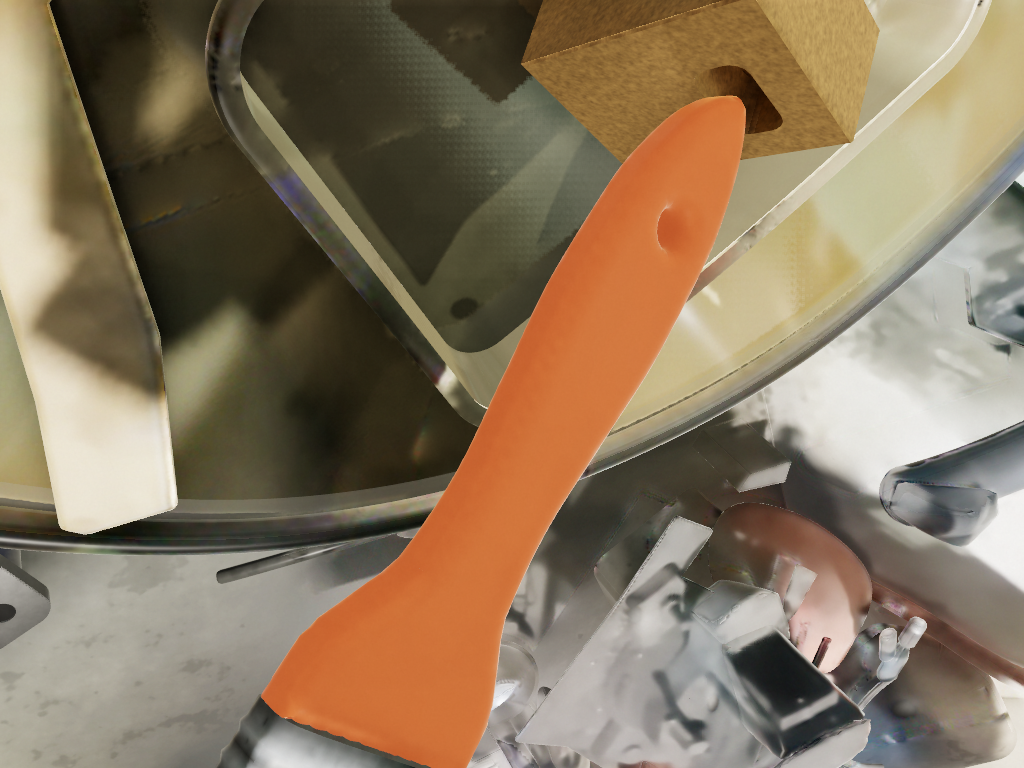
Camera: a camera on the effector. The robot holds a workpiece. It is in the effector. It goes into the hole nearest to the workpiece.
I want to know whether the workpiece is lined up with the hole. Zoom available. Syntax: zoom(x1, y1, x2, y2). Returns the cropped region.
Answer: zoom(500, 0, 930, 430)
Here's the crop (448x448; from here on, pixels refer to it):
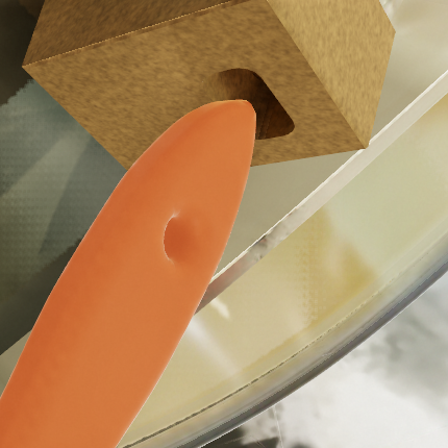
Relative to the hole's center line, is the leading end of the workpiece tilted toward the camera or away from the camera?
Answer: Away
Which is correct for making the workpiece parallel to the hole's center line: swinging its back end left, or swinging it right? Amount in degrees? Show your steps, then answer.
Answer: Leading end at x=237, y=106
50 mm back along its center line: x=88, y=370
If it were straight, that would be at x=154, y=400
The difference has a component of 71.3 px left
At about 6.96 px/mm, that's 71.3 / 6.96 = 10.2 mm
Its back end leans asin(10.2 / 50) = 12° that way, so its leading end points right
Final answer: Right, 12°
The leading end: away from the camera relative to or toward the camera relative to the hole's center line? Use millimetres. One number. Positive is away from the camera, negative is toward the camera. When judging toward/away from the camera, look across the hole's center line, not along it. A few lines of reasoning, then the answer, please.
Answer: Leading end at x=237, y=106, hole at x=248, y=105
Gap along the axis ≈ 2.6 mm
Pushed straight in, it lands at x=241, y=91
Its miss has a component of 12.1 px toward the camera
Scale that way ≈ 3.89 px/mm
Offset = 12.1 / 3.89 = 3.1 mm
Final answer: -3.1
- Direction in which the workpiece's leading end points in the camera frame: [0.49, -0.84, 0.23]
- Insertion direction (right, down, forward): [0.30, -0.93, 0.23]
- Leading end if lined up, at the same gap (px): x=245, y=119
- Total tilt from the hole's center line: 12°
